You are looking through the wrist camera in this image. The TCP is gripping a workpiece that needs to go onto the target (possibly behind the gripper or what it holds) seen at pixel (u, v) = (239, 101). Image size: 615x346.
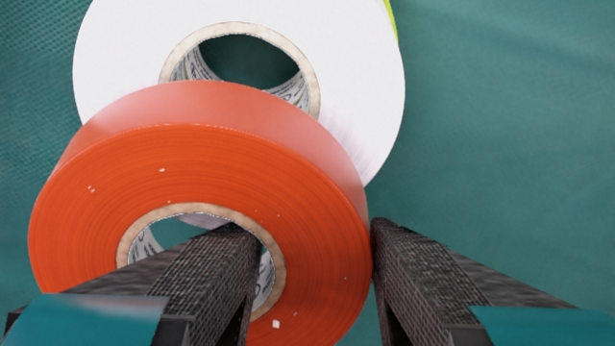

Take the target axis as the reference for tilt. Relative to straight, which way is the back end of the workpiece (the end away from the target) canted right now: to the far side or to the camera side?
Far side
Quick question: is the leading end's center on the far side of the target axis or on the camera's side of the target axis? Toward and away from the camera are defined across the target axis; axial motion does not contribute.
Far side
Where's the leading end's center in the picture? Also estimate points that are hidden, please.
[212, 219]
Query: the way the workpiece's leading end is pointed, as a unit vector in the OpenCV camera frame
[0.02, -0.55, 0.83]
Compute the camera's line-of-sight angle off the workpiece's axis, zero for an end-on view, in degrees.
38 degrees
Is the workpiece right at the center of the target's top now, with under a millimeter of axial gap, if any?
No
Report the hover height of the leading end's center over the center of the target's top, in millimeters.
6.9 mm
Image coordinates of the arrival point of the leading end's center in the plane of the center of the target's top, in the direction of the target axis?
[216, 203]
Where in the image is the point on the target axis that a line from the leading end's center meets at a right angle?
[236, 114]
